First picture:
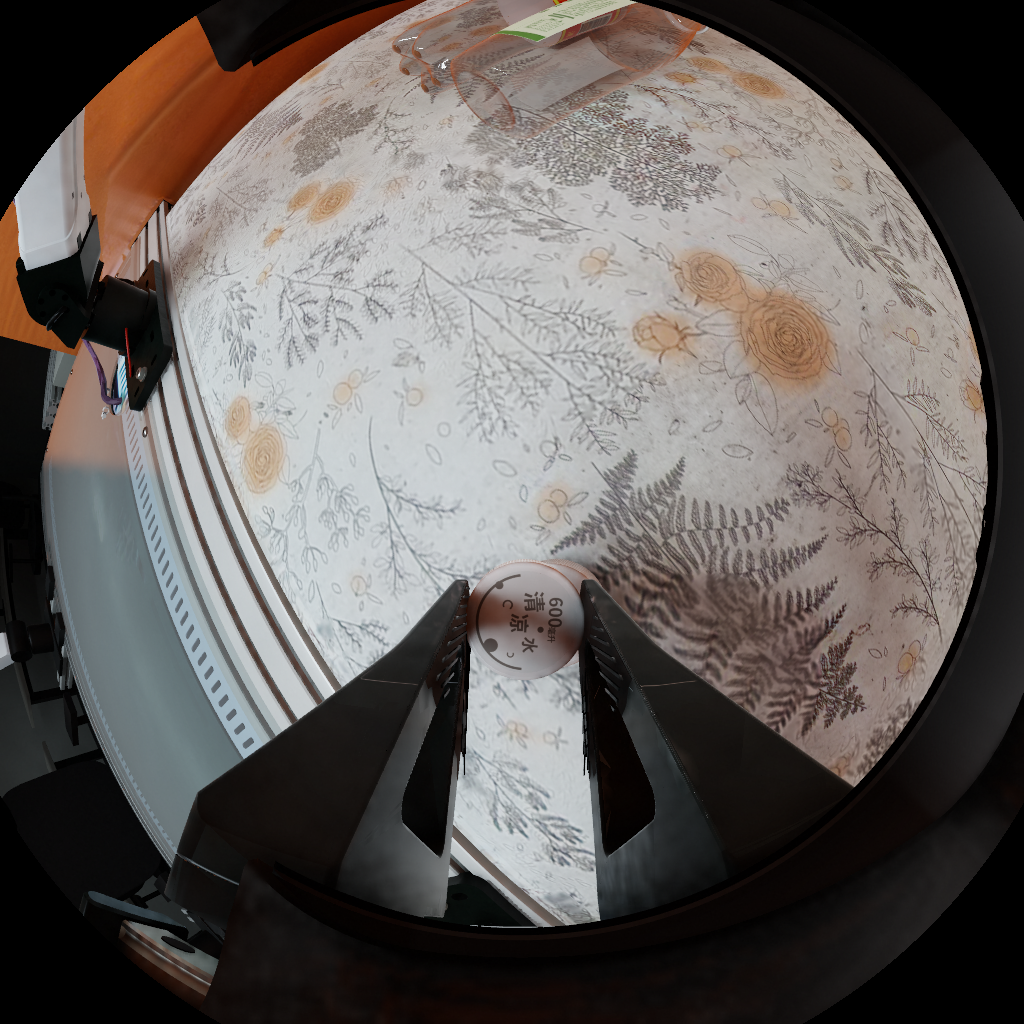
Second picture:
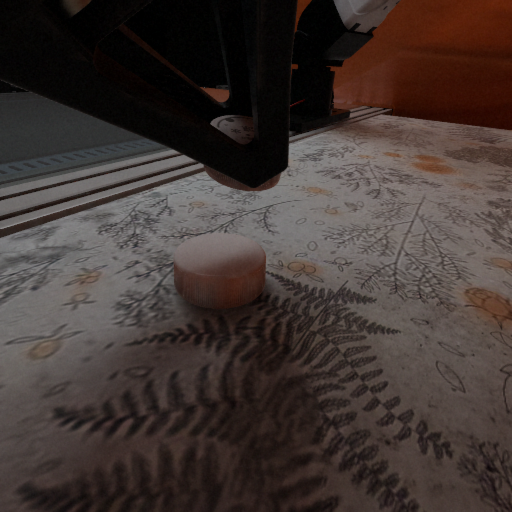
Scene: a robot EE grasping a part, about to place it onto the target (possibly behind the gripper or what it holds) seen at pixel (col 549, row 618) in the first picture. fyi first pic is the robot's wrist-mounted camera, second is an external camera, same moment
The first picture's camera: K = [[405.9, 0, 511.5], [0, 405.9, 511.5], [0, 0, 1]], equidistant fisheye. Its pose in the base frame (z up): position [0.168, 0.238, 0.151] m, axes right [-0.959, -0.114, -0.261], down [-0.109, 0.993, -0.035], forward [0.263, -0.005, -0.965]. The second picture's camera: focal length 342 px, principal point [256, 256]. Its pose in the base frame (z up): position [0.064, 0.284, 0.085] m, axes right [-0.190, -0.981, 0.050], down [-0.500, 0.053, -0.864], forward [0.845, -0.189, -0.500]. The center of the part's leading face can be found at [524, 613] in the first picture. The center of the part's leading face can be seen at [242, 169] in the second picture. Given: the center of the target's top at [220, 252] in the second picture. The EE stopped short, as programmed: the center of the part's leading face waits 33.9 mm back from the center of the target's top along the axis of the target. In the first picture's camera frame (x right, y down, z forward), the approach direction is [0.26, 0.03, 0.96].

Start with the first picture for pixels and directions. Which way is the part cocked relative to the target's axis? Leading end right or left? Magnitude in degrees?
14 deg left
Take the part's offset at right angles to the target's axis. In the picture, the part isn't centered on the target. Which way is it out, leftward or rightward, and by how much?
Leftward, 1.0 mm
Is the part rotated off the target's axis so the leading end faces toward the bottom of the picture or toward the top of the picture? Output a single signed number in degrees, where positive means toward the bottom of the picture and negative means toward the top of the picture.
4
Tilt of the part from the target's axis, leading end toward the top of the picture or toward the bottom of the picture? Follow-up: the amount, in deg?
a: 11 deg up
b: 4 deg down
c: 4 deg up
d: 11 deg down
b
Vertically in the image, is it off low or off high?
High
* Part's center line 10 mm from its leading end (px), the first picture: [524, 619]
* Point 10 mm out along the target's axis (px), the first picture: [544, 624]
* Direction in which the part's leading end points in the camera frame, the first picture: [0.01, 0.11, 0.99]
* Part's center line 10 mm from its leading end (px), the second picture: [246, 145]
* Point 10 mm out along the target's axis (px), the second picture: [220, 230]
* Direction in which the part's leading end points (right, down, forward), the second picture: [-0.20, 0.72, 0.66]
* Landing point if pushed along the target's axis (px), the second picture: [239, 248]
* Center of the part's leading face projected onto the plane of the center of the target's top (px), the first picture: [547, 593]
